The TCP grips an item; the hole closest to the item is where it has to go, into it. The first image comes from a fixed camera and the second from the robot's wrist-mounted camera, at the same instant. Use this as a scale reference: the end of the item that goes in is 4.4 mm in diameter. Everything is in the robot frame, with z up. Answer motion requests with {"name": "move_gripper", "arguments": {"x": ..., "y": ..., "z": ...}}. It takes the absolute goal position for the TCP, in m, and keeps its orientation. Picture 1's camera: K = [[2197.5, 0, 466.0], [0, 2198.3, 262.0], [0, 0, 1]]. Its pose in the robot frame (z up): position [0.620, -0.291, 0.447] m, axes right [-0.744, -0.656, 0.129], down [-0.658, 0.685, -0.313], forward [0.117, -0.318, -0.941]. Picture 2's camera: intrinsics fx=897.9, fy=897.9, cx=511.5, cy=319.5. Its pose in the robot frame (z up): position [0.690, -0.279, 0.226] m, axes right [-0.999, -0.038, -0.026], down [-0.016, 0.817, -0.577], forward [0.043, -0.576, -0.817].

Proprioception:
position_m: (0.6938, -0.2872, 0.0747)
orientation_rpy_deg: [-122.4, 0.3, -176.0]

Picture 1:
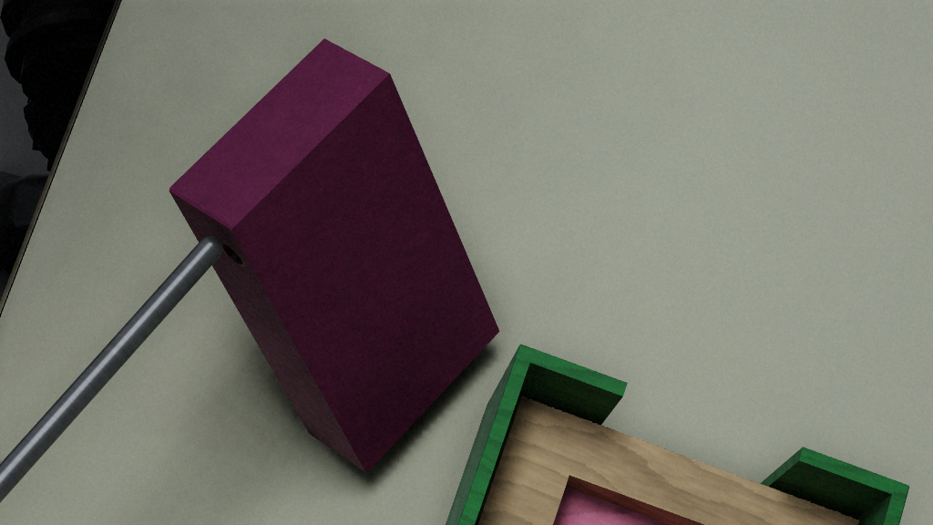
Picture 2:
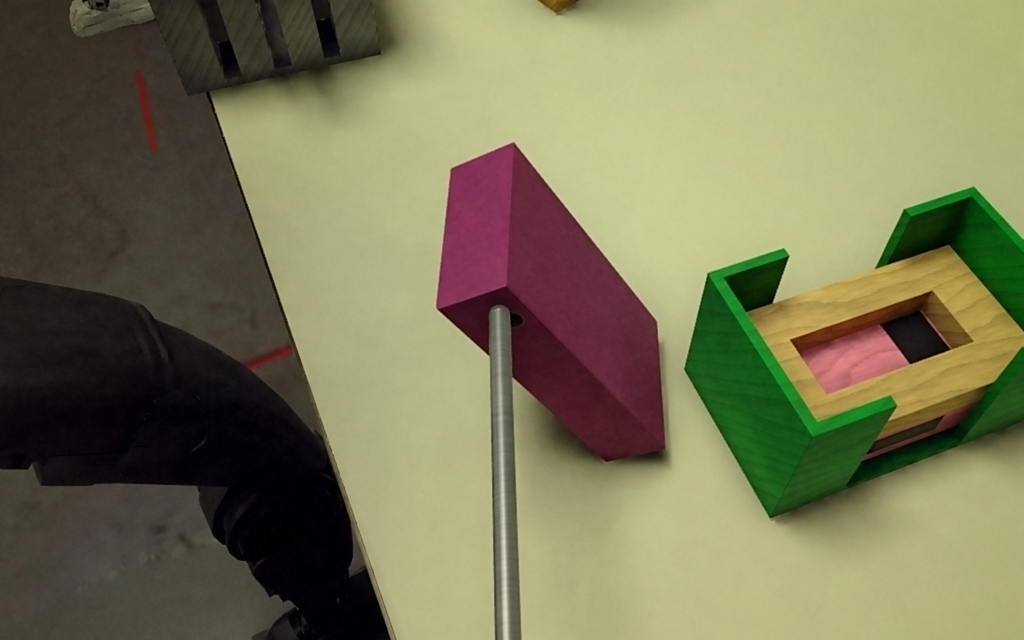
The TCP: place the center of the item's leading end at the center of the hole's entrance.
{"name": "move_gripper", "arguments": {"x": 0.6915, "y": -0.2887, "z": 0.0678}}

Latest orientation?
[-122.4, 0.3, -176.0]
